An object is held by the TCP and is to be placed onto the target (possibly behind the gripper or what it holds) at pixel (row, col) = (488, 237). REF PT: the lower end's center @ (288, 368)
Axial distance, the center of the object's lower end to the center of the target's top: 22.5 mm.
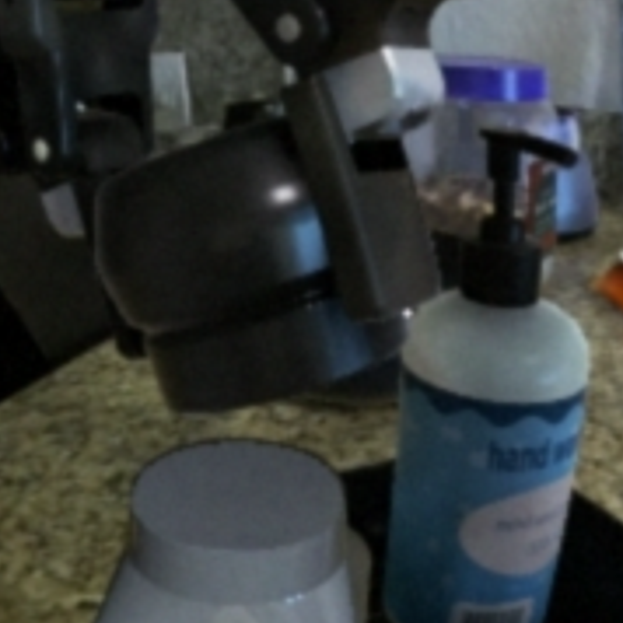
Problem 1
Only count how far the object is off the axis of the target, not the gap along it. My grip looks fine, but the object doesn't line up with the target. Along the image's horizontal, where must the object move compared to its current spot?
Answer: To the left of it.
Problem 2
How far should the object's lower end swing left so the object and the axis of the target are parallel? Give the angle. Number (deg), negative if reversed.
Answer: +16.6
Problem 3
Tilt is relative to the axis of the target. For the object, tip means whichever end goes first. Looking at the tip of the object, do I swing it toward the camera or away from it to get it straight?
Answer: Away
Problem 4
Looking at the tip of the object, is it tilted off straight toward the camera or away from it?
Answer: Toward
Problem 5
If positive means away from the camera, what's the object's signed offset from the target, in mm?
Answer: +4.5 mm
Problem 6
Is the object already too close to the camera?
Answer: No
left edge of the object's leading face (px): (166, 405)
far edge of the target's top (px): (239, 436)
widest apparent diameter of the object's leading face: 257 px
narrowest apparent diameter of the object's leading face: 53 px
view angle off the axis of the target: 59.3 degrees
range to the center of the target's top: 17.7 cm
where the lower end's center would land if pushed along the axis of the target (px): (287, 476)
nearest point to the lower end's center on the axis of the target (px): (234, 379)
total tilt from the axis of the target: 20.3 degrees
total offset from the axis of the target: 10.7 mm
